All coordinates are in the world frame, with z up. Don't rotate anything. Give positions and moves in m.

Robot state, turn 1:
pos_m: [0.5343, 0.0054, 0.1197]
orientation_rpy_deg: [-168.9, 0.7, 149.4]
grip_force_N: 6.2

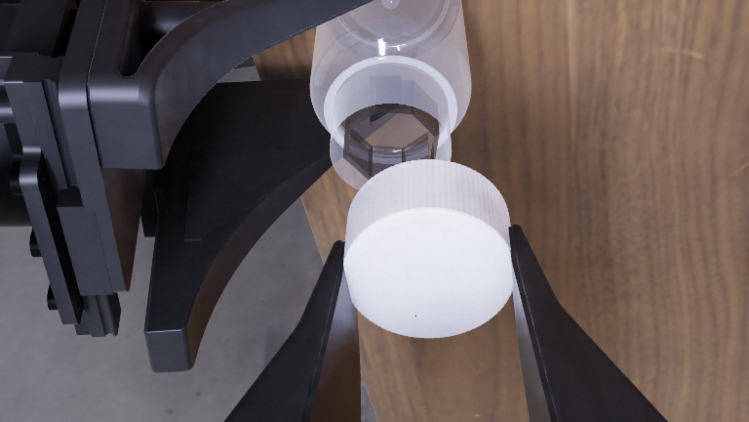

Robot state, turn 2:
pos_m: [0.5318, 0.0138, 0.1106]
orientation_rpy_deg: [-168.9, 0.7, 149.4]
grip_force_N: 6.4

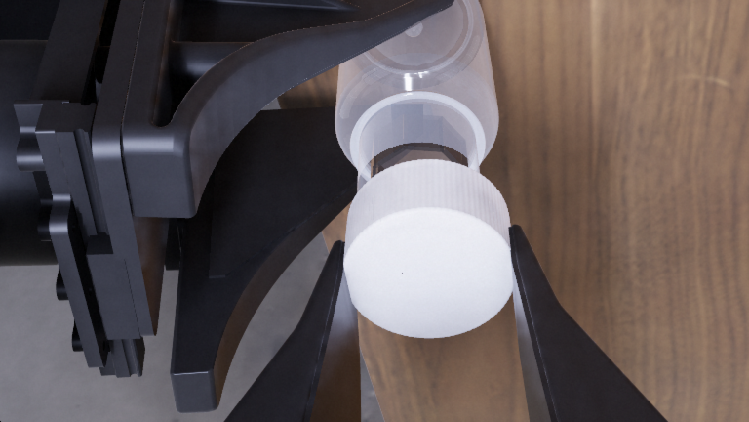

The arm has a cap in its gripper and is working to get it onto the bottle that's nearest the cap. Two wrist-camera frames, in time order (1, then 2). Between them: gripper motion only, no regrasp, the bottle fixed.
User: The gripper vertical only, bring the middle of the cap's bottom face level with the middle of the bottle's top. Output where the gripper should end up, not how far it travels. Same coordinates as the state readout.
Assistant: [0.5318, 0.0138, 0.0847]

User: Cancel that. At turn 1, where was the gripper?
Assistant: [0.5343, 0.0054, 0.1197]
